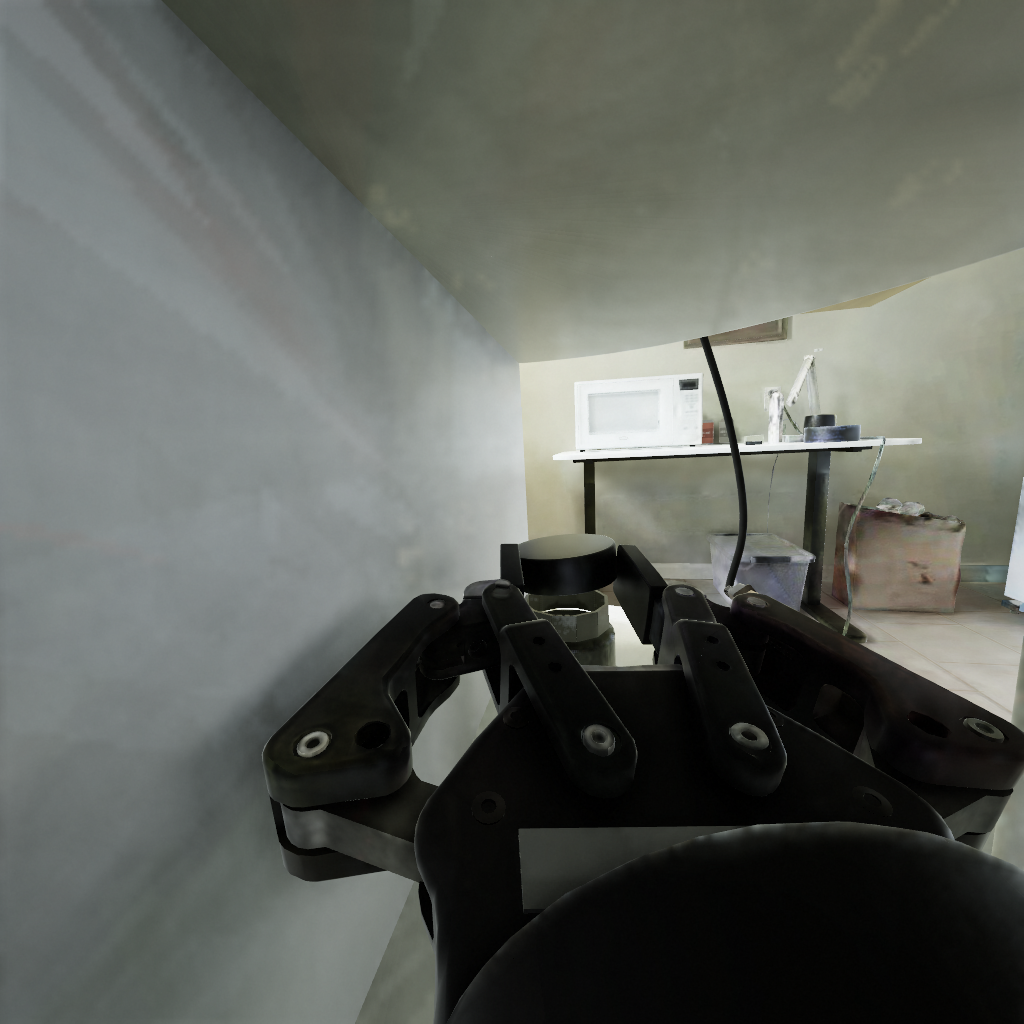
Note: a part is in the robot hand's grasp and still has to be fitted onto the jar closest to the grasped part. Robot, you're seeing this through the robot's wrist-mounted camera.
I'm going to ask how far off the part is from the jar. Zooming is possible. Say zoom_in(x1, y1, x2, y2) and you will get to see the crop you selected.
zoom_in(500, 540, 670, 710)
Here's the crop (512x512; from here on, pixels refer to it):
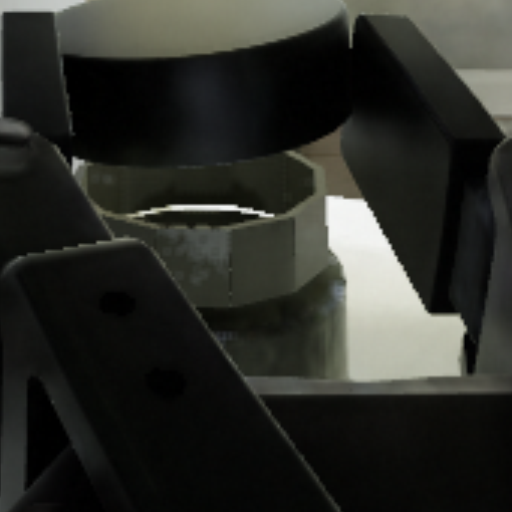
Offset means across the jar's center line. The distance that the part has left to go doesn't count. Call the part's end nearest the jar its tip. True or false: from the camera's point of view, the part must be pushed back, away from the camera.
True
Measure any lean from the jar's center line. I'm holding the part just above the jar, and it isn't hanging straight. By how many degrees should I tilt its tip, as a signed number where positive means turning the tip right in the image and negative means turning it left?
-4°
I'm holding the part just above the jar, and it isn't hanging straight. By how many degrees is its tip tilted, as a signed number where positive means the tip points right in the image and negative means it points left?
4°
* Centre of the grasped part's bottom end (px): (194, 114)
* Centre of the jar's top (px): (197, 178)
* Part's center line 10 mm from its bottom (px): (186, 46)
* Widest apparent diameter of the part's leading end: 319 px
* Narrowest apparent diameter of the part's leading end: 98 px
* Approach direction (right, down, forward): [0.05, 0.99, 0.15]
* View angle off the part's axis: 72°
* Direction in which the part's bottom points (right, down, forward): [0.13, 0.98, 0.14]
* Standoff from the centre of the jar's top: 13 mm
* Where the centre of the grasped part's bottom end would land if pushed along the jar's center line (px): (197, 204)
